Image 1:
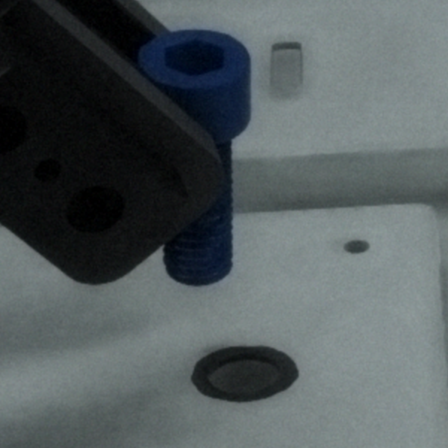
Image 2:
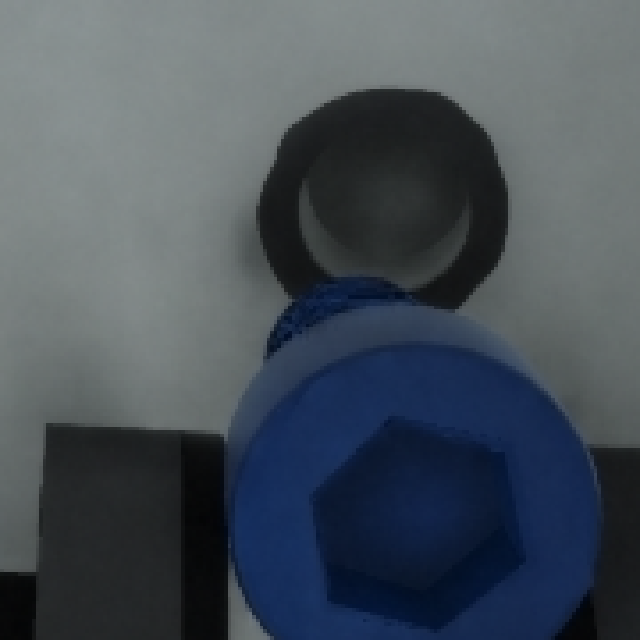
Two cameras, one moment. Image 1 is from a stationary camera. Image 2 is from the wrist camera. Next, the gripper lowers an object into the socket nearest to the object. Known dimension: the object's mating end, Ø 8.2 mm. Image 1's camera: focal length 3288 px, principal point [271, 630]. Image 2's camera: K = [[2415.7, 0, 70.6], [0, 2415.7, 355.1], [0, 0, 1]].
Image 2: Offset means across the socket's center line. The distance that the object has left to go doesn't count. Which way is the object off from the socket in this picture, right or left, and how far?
Left, 0.9 mm
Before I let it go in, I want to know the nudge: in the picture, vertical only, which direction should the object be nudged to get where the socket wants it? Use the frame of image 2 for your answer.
Up
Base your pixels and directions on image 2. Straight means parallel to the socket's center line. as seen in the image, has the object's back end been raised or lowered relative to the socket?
it's been raised.
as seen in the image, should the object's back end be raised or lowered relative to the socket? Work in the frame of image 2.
it should be lowered.
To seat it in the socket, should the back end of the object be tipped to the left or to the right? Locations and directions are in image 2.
left
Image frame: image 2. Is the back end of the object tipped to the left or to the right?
right
